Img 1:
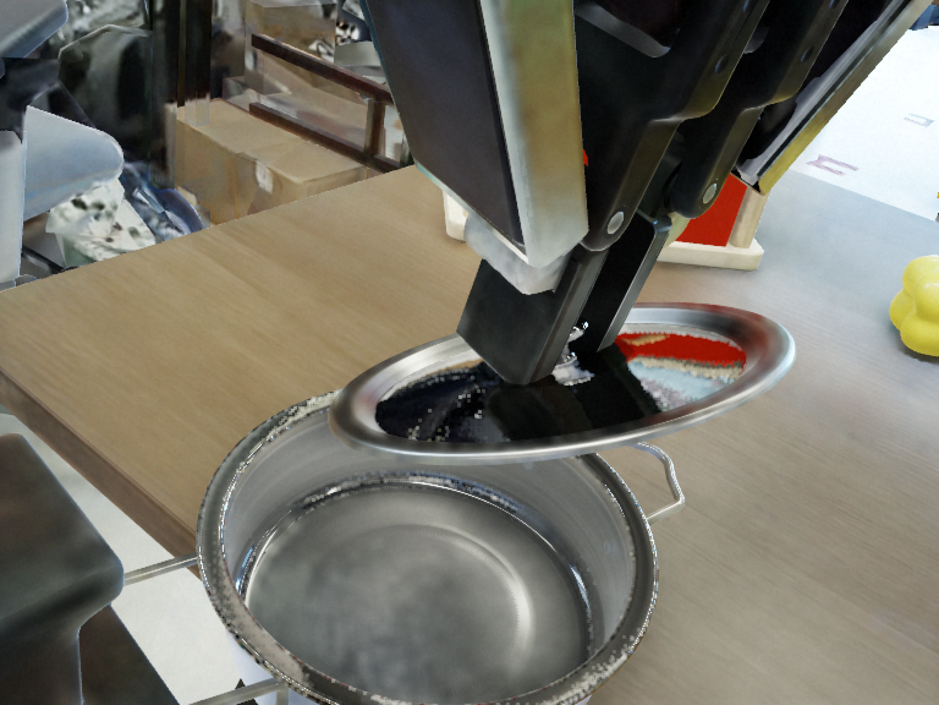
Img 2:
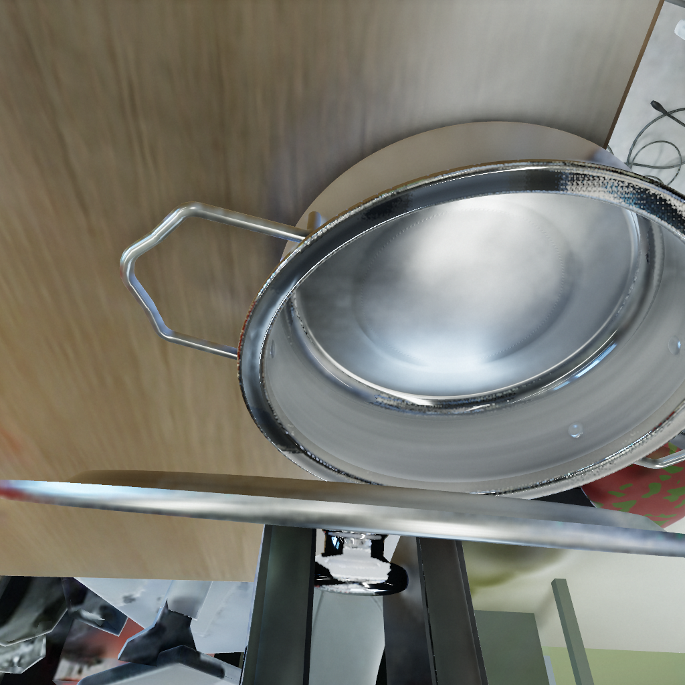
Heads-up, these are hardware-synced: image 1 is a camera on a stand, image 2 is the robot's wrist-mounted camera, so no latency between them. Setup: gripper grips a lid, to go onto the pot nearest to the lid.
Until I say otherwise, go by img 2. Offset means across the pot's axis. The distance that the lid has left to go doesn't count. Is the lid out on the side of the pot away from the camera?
No
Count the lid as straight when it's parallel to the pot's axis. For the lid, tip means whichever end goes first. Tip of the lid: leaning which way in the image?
Right
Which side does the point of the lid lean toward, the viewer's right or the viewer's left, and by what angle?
The viewer's right, 8.1°
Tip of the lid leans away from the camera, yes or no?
No
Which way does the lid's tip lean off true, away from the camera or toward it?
Toward
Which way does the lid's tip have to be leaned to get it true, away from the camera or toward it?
Away
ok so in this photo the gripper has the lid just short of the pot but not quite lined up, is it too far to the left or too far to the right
too far to the left
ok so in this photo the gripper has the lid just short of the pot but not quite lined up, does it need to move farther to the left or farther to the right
farther to the right
